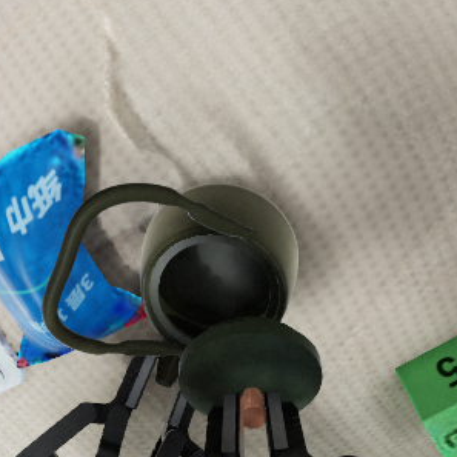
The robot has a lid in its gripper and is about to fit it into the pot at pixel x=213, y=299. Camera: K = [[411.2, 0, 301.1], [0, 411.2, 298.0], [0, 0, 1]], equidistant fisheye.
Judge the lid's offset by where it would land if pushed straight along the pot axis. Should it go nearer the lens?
Yes

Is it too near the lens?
No

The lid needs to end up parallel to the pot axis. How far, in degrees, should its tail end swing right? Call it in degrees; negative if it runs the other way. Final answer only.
-2

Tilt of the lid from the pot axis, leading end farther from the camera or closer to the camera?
closer

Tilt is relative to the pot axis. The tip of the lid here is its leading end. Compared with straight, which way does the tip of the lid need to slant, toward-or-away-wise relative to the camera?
Away from the camera

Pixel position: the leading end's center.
[249, 360]

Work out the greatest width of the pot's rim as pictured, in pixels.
134

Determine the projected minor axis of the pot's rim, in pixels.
120

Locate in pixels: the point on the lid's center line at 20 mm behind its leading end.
[251, 393]

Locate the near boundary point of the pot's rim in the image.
[216, 234]

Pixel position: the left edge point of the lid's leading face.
[190, 358]

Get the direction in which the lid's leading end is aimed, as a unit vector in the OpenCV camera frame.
[-0.12, -0.63, 0.77]

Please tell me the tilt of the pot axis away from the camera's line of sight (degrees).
27

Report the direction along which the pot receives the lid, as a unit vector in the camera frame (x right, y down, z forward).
[-0.12, -0.44, 0.89]

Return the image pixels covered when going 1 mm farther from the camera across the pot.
1.8

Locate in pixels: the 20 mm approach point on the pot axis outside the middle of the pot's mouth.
[210, 318]

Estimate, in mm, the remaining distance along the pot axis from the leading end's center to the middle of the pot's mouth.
27.4 mm

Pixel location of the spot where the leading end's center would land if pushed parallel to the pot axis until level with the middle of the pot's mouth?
[249, 331]
